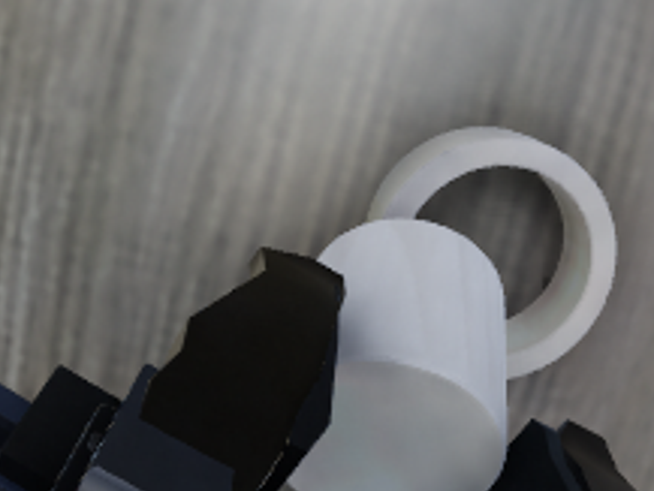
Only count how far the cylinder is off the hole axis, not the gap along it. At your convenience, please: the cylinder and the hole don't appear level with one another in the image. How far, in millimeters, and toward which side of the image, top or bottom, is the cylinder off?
Toward the bottom, 2.8 mm
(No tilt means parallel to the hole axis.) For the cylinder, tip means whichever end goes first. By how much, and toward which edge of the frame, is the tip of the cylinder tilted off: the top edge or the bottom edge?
17° toward the top edge
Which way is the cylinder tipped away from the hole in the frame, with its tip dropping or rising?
rising
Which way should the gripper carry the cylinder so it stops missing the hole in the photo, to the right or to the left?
It should carry it to the right.
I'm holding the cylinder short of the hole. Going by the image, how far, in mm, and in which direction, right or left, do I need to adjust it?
16.3 mm, right
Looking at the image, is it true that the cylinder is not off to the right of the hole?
Yes
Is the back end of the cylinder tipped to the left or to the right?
left
